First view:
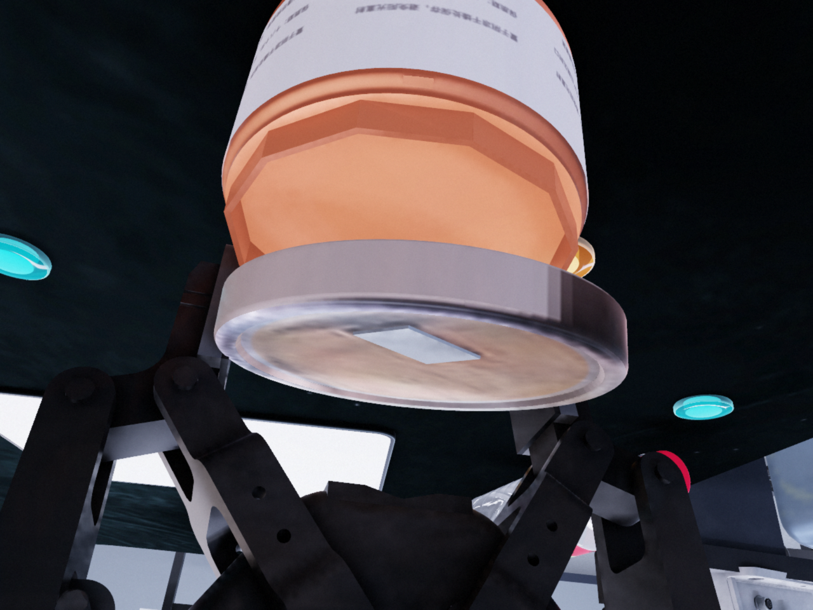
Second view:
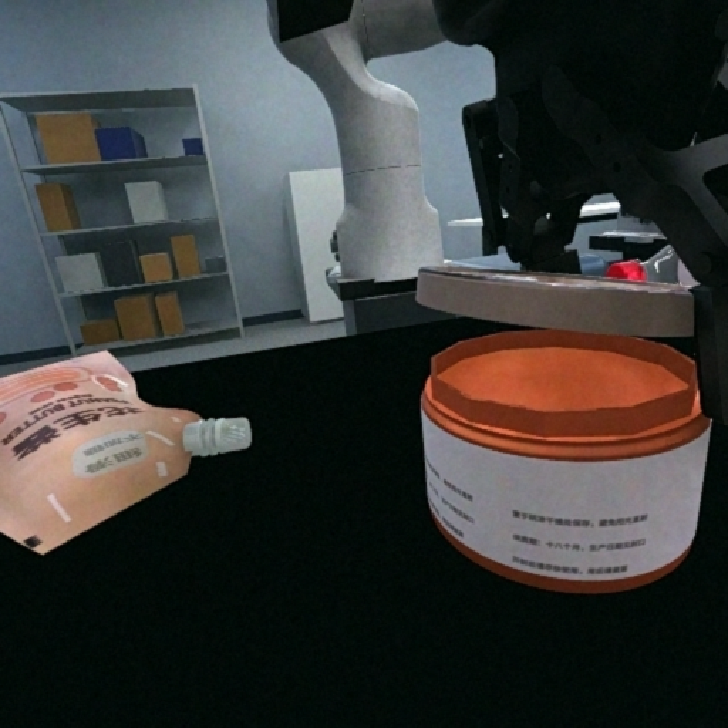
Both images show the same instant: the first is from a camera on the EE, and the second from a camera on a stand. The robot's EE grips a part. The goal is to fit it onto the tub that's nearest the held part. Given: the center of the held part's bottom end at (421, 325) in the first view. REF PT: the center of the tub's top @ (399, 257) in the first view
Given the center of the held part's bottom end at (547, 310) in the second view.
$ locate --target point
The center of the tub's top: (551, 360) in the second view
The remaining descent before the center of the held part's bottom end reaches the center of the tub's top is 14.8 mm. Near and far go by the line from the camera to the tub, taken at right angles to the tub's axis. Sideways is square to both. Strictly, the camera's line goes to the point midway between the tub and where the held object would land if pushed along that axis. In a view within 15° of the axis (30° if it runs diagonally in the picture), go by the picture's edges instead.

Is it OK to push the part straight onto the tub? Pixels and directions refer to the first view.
Not yet. Tilt the part's back end 10° toward the viewer, pivoting on its leading end. Move the part 6.1 mm to the left and 4.2 mm toward the viewer. Then push it straight on.
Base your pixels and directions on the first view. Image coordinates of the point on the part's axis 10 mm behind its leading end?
(417, 369)
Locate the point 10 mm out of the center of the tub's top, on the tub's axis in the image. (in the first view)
(395, 295)
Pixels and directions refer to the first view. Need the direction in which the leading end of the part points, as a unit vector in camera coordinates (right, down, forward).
[0.09, -0.94, 0.34]
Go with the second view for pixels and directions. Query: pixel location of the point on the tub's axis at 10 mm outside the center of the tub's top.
(552, 330)
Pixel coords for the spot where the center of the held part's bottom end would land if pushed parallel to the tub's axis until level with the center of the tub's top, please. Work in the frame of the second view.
(547, 353)
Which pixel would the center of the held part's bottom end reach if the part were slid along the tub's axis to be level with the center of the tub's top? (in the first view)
(425, 270)
